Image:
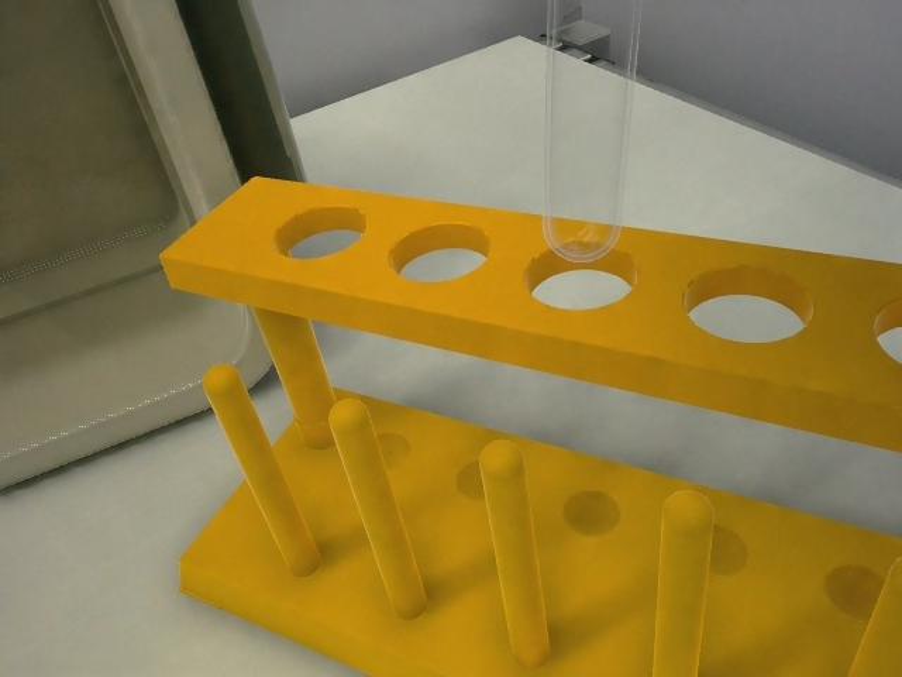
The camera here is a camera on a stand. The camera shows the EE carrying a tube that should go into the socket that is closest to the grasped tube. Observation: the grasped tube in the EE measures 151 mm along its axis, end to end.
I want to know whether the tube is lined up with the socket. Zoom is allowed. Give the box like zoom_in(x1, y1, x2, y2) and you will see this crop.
zoom_in(360, 0, 810, 450)
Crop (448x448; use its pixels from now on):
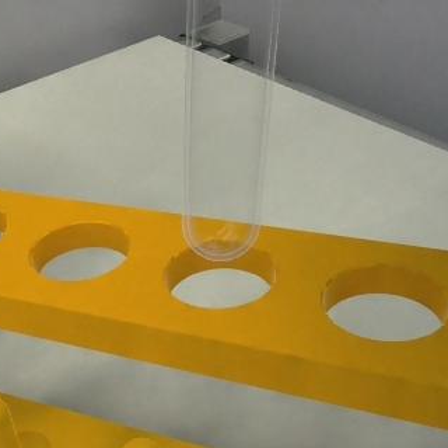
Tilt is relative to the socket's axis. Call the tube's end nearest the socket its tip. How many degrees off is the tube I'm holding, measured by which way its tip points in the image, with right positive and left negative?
-5°
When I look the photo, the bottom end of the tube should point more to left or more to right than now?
right
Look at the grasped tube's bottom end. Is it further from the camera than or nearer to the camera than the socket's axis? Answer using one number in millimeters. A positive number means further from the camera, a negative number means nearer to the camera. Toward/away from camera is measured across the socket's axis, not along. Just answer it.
0.2
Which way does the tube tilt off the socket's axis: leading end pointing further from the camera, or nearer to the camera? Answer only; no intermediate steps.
Nearer
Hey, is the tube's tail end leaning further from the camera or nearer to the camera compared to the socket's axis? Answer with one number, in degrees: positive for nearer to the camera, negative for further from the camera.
-5
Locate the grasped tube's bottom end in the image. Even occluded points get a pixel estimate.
(218, 256)
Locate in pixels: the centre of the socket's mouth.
(219, 272)
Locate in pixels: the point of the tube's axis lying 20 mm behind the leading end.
(224, 160)
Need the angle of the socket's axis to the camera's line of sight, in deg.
54 degrees
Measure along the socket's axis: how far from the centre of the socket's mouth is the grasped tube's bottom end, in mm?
3.8 mm
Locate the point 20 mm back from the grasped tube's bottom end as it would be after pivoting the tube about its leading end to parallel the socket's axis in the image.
(214, 165)
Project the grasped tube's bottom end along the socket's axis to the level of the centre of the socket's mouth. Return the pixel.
(219, 271)
